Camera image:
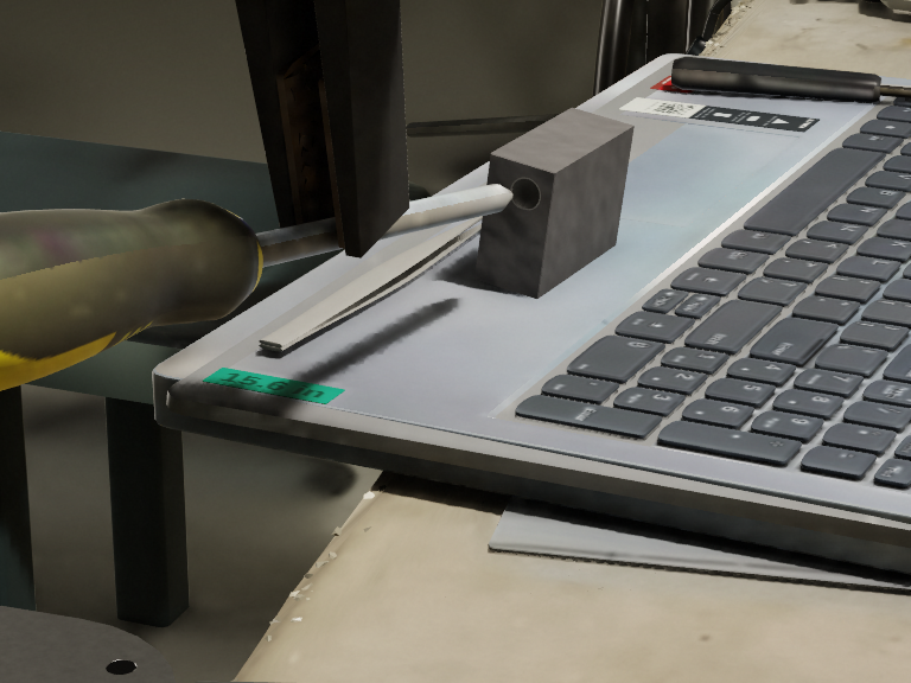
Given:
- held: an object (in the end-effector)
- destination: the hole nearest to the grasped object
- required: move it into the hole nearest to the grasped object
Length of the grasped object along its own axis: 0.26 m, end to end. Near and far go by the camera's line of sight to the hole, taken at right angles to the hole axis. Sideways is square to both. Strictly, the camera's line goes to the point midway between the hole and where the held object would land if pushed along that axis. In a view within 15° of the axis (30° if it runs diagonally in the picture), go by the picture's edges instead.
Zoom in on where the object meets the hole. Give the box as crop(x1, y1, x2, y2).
crop(450, 120, 570, 240)
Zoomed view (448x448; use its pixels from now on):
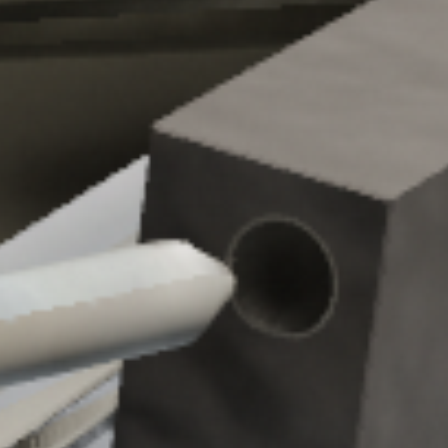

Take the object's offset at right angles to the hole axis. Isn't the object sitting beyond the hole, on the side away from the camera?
No

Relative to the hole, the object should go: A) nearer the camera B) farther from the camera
B

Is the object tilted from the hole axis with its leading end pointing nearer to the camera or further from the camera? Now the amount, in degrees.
Further, 7°

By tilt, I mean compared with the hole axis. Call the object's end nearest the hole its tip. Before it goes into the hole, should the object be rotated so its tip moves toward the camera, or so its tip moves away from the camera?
It should be rotated so its tip moves toward the camera.

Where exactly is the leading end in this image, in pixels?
(223, 282)

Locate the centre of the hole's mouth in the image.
(281, 278)

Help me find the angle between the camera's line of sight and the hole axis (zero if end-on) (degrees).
32°

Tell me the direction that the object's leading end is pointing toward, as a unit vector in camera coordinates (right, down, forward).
[0.46, -0.15, 0.88]

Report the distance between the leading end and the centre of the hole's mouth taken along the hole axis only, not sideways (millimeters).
9.8 mm

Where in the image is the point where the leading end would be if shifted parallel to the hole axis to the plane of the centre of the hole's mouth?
(283, 245)
